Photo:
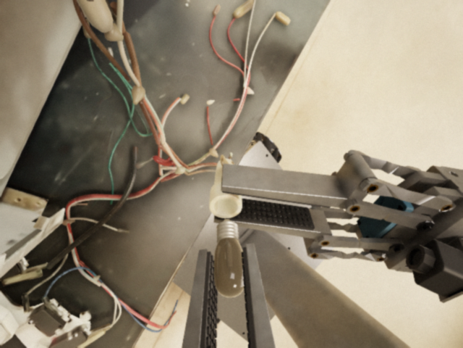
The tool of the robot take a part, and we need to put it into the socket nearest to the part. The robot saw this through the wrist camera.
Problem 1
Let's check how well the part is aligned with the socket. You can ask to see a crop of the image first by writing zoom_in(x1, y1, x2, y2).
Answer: zoom_in(180, 190, 300, 310)
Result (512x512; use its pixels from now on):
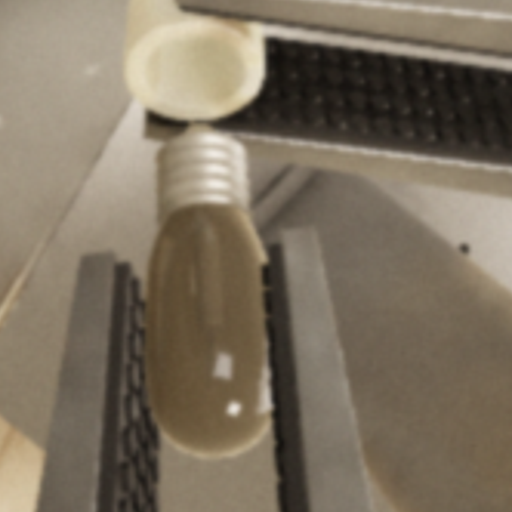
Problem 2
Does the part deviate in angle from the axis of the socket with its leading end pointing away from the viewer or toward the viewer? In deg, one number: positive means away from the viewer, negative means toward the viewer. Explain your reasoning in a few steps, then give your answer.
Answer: If it were straight, the part would be seen about 48° from end-on
It's seen about 57° from end-on
Its rear end leans 57 - 48 = 9° away from the viewer, so its leading end points toward the viewer
Answer: -9
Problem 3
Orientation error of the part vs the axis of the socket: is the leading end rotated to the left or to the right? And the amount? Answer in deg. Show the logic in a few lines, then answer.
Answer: Leading end at (199, 129)
30 mm back along its center line: (210, 324)
If it were straight, that would be at (199, 307)
The difference has a component of 11.4 px to the right
At about 7.67 px/mm, that's 11.4 / 7.67 = 1.5 mm
Its rear end leans asin(1.5 / 30) = 3° that way, so its leading end points to the left
Answer: 3° left
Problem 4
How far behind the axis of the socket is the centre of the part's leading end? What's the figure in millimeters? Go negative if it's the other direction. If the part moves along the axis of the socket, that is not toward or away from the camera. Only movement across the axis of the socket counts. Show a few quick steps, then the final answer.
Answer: Leading end at (199, 129), socket at (194, 74)
Gap along the axis ≈ 3.6 mm
Pushed straight in, it lands at (198, 111)
Its miss has a component of 36.9 px away from the viewer
Scale that way ≈ 4.53 px/mm
Offset = 36.9 / 4.53 = 8.1 mm
Answer: +8.1
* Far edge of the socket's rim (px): (194, 109)
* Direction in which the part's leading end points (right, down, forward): [-0.07, -0.71, 0.70]
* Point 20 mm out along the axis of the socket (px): (193, 181)
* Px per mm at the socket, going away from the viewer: 4.7
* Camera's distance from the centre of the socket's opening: 14.7 cm
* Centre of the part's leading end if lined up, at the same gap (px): (194, 92)
